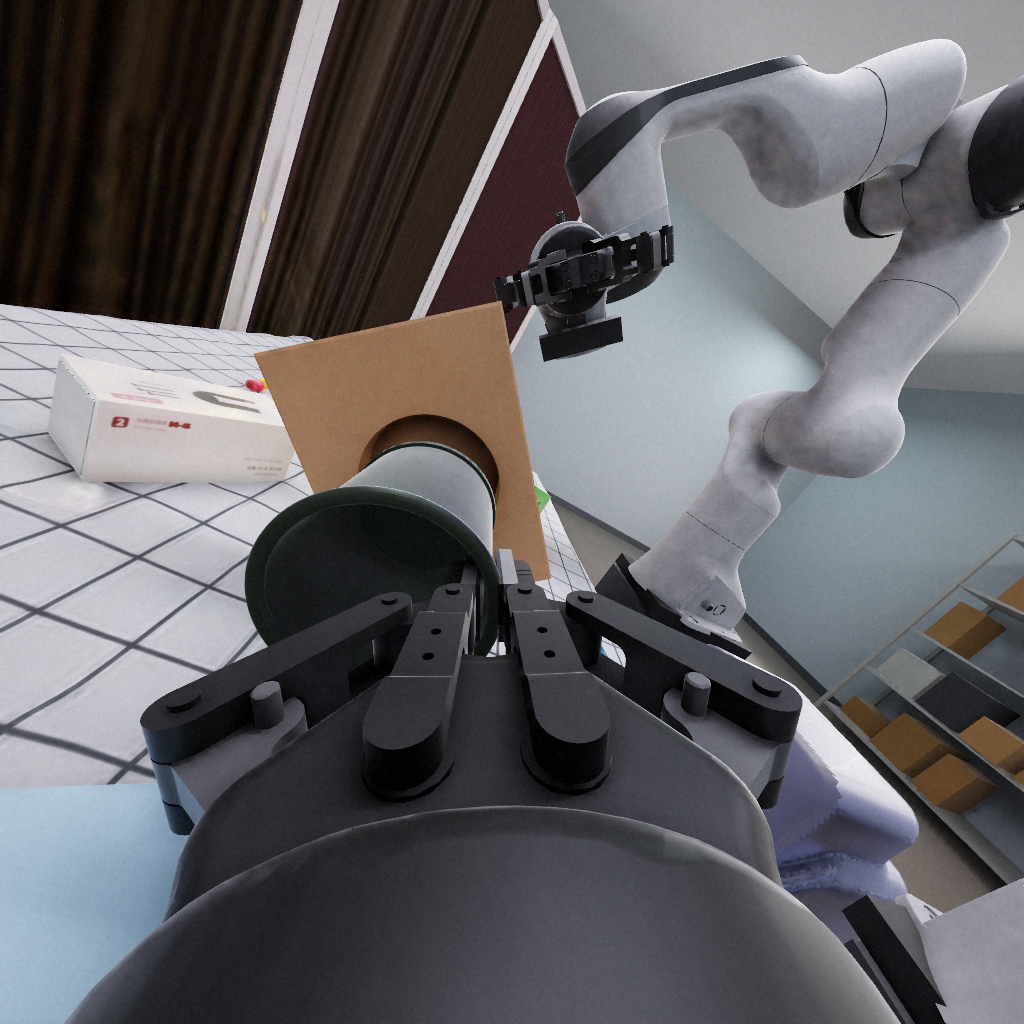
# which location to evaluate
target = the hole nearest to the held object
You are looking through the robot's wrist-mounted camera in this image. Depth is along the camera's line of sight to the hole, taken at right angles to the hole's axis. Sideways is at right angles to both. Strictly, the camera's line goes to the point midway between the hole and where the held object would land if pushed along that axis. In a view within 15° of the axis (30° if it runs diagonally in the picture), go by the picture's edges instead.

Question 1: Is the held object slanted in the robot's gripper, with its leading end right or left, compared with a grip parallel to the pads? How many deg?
0°

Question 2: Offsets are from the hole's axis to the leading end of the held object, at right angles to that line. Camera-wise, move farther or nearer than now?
Nearer
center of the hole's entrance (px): (430,485)
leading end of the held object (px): (426,510)
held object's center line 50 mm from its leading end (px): (407,549)
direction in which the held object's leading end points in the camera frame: [-0.05, -0.37, 0.93]
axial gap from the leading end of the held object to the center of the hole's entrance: 10 mm
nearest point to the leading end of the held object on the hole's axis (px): (427,491)
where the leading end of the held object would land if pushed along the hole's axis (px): (428,504)
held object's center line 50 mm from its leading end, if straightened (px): (410,549)
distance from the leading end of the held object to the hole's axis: 12 mm
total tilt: 1°
